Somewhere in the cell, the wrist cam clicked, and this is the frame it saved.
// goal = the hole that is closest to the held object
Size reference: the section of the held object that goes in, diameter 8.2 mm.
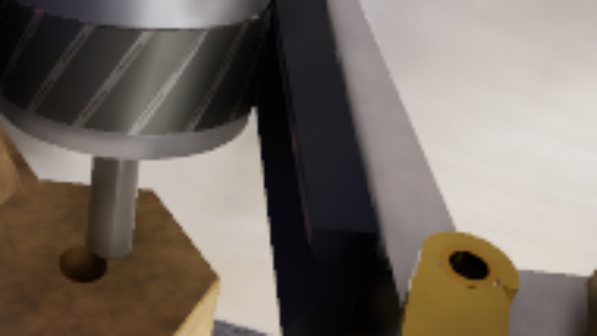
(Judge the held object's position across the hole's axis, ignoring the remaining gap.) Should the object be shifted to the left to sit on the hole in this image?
Yes
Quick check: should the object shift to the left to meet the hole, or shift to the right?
It should shift to the left.
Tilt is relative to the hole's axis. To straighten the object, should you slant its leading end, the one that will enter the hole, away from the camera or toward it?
away
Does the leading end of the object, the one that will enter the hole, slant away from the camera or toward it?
toward
